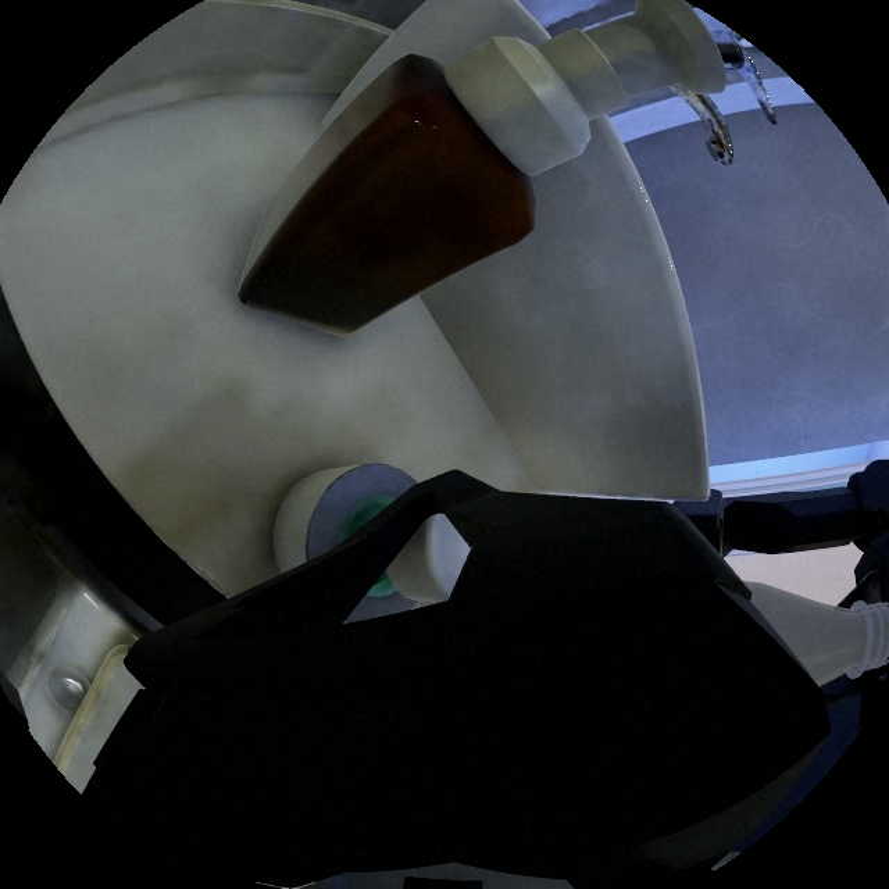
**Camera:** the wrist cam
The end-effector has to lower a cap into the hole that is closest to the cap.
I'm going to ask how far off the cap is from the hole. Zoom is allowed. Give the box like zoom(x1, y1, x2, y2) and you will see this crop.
zoom(260, 420, 510, 670)
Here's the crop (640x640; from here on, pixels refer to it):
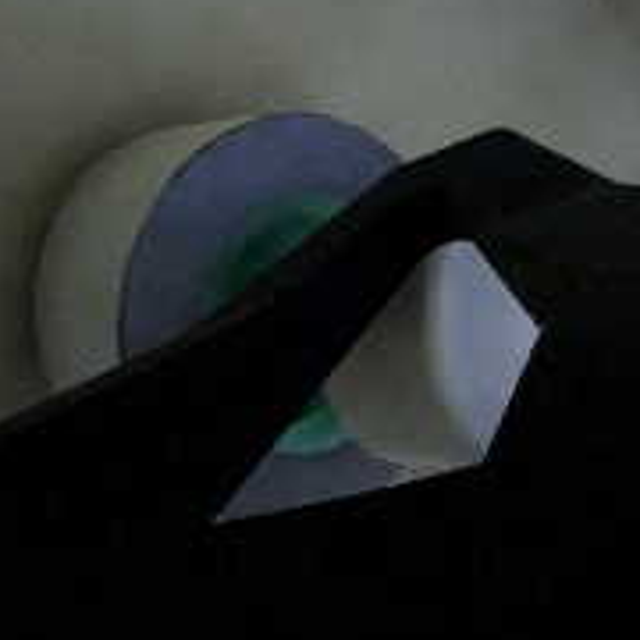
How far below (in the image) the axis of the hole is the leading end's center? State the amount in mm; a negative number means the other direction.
-1.0
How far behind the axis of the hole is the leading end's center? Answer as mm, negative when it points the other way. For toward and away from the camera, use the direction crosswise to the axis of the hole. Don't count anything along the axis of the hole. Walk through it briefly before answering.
Leading end at (406, 330), hole at (314, 325)
Gap along the axis ≈ 25.4 mm
Pushed straight in, it lands at (276, 311)
Its miss has a component of 39.6 px toward the viewer
Scale that way ≈ 5.85 px/mm
Offset = 39.6 / 5.85 = 6.8 mm
=> -6.8
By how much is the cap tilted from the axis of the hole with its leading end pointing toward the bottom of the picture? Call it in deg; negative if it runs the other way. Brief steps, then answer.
Leading end at (406, 330)
10 mm back along its center line: (479, 324)
If it were straight, that would be at (472, 337)
The difference has a component of 14.7 px toward the top of the picture
At about 9.31 px/mm, that's 14.7 / 9.31 = 1.6 mm
Its back end leans asin(1.6 / 10) = 9° that way, so its leading end points toward the bottom of the picture
=> +9
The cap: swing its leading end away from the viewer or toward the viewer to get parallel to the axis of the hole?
Away
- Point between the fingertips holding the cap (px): (515, 274)
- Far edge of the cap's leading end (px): (483, 342)
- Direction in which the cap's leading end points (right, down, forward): [-0.82, 0.23, 0.52]
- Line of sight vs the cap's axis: 51°
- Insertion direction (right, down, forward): [-0.74, 0.12, 0.66]
